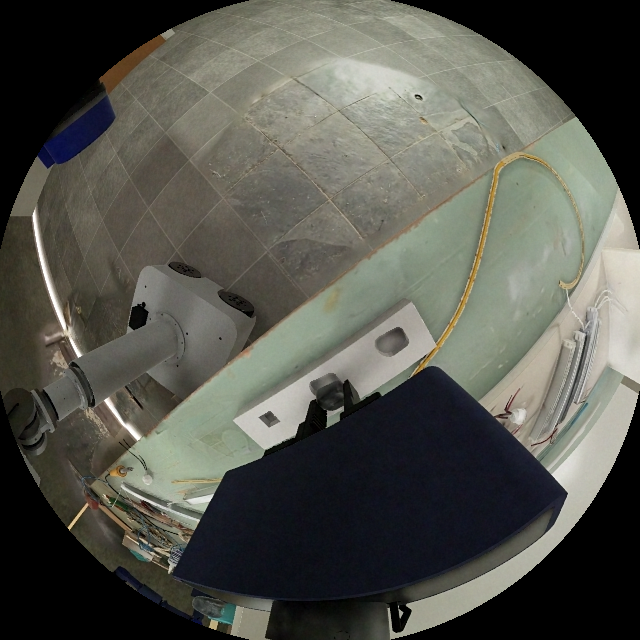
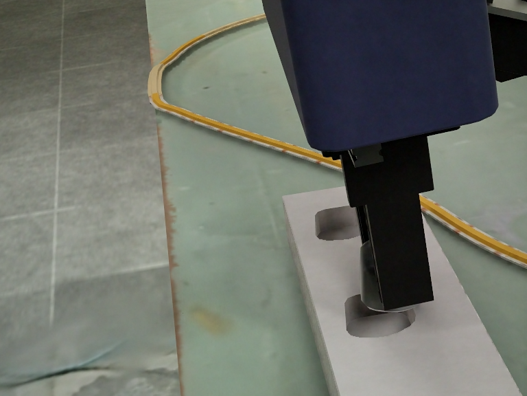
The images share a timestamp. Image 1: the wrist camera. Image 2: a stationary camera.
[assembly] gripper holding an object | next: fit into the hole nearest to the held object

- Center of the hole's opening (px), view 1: [325, 386]

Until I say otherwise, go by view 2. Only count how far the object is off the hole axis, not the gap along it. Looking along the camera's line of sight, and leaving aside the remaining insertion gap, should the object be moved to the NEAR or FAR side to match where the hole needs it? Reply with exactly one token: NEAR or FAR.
NEAR

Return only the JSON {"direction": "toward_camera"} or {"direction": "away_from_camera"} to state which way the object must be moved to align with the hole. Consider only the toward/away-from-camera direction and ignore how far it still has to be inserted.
{"direction": "toward_camera"}

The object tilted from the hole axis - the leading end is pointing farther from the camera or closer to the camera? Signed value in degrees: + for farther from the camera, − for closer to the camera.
-2

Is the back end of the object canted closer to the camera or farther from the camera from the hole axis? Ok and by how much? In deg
Farther, 2°
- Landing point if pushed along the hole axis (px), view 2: [391, 307]
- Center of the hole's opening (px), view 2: [377, 313]

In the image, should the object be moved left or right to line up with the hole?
Left

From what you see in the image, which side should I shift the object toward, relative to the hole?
The left
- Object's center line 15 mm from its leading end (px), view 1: [333, 402]
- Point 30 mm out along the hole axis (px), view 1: [325, 405]
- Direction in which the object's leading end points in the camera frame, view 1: [-0.07, -0.34, 0.94]
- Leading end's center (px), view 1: [331, 391]
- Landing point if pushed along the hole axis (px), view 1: [331, 388]

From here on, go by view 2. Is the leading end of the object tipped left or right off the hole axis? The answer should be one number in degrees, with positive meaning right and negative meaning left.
-8

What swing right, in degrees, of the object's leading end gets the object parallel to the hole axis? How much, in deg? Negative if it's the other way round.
8
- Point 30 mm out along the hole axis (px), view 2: [370, 231]
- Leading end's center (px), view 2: [390, 294]
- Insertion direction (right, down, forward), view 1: [0.03, -0.24, 0.97]

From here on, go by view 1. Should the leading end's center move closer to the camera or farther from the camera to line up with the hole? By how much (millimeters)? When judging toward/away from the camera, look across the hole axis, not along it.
Closer, 3 mm

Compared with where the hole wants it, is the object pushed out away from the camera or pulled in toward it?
Pushed out
